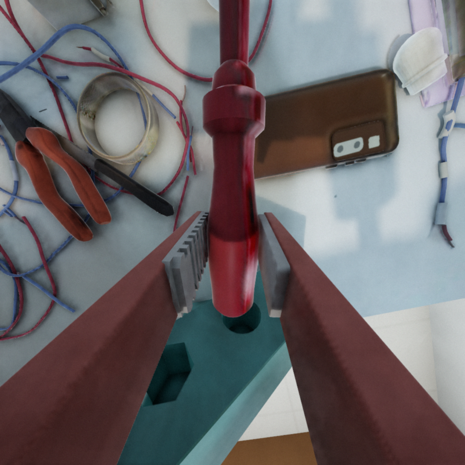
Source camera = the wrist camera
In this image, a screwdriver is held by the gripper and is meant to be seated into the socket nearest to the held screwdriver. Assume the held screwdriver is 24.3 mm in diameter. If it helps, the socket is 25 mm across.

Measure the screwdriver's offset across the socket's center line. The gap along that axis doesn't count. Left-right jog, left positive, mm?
-5 mm

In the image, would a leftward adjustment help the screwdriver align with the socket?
No

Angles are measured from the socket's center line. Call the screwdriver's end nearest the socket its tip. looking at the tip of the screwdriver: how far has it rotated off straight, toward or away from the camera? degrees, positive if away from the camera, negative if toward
-4°

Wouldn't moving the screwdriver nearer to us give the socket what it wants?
No

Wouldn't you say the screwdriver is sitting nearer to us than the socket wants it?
Yes

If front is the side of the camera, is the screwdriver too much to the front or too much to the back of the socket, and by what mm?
Too much to the front, 5 mm.

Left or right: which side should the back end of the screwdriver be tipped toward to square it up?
Left
